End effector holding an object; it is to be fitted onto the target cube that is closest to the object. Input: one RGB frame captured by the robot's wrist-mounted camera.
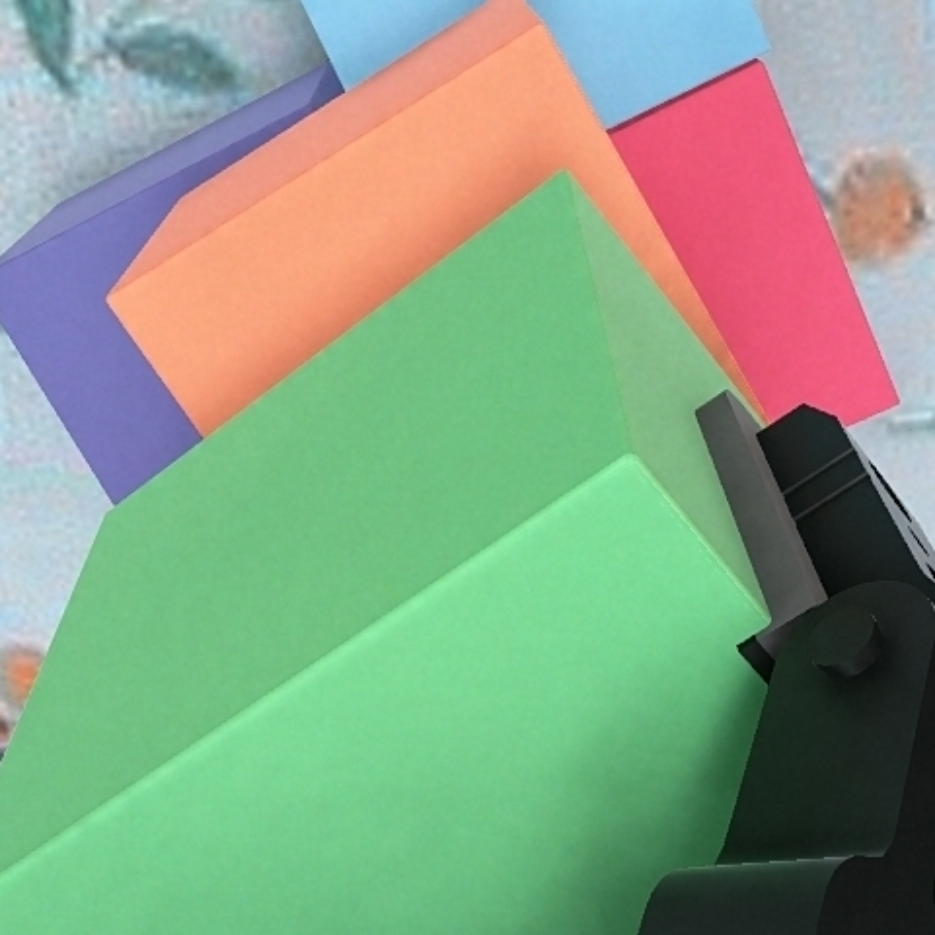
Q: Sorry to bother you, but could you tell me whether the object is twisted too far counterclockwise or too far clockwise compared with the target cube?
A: Counterclockwise
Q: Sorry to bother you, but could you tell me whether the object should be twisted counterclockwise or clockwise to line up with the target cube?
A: Clockwise
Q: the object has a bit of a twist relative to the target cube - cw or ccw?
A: ccw
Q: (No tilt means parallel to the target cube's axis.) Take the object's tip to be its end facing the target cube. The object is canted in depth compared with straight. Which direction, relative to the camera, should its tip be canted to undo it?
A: Away from the camera
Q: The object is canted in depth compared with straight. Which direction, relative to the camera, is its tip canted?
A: Toward the camera
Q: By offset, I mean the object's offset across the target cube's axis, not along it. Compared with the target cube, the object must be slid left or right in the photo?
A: Left
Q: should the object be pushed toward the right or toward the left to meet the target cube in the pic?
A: toward the left
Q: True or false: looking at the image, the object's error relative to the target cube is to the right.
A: True
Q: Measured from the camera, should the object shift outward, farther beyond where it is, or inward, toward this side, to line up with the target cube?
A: Inward
